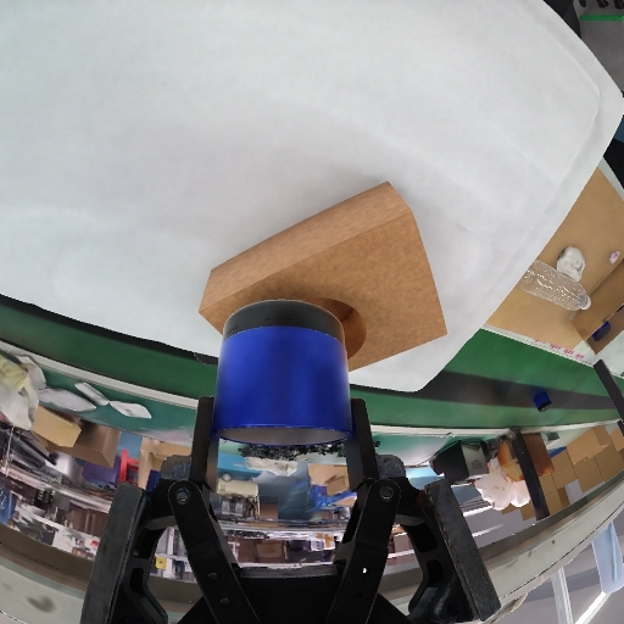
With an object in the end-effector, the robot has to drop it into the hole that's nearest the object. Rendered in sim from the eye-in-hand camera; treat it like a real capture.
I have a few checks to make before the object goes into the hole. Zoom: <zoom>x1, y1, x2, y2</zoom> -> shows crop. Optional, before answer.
<zoom>70, 160, 450, 540</zoom>
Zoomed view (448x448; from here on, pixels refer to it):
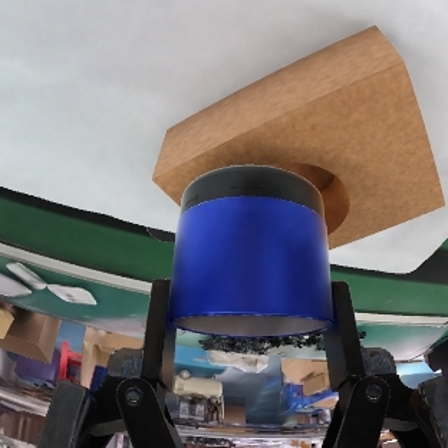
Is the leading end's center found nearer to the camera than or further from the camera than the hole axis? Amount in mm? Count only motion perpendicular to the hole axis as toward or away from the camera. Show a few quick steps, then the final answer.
Leading end at x=252, y=198, hole at x=287, y=210
Gap along the axis ≈ 13.6 mm
Pushed straight in, it lands at x=252, y=175
Its miss has a component of 36.3 px nearer to the camera
Scale that way ≈ 1.5 px/mm
Offset = 36.3 / 1.5 = 24.2 mm
Answer: 24.2 mm nearer
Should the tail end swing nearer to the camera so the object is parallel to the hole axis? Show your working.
If it were straight, the object would be seen about 46° from end-on
It's seen about 61° from end-on
Its tail end leans 61 - 46 = 15° further from the camera, so its leading end points nearer to the camera
Answer: yes
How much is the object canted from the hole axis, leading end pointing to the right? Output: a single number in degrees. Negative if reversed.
2
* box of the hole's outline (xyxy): [224, 162, 350, 247]
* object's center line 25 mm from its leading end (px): x=251, y=254
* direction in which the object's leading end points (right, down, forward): [-0.03, -0.85, 0.53]
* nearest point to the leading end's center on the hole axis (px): x=289, y=232
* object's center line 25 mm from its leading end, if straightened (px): x=252, y=246
